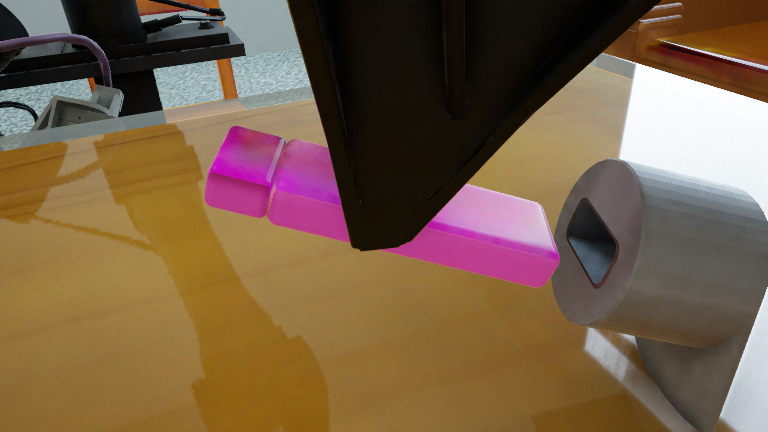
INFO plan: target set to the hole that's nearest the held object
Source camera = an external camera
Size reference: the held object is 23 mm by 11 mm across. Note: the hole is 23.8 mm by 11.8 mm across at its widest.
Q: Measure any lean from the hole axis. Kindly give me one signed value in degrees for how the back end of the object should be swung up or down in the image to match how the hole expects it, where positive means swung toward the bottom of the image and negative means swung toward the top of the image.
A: +2.3°

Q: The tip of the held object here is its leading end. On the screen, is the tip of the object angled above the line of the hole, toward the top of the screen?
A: No

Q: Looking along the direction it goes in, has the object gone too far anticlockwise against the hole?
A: No

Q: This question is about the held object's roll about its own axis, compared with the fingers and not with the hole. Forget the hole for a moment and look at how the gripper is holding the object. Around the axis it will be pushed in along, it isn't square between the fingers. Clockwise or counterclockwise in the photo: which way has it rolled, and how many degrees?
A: clockwise, 6.3 degrees

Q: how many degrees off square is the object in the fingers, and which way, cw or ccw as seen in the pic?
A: 6.3° cw

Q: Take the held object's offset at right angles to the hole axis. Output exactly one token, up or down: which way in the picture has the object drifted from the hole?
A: down

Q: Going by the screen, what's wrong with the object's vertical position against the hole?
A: It's low

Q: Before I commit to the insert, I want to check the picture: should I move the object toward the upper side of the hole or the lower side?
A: Move it toward the upper side in the picture.

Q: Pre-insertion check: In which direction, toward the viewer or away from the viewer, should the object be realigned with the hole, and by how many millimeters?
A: Away from the viewer, 2 mm

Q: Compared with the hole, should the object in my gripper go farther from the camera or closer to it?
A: It should go farther from the camera.

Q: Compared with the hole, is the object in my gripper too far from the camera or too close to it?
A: It's too close to the camera.
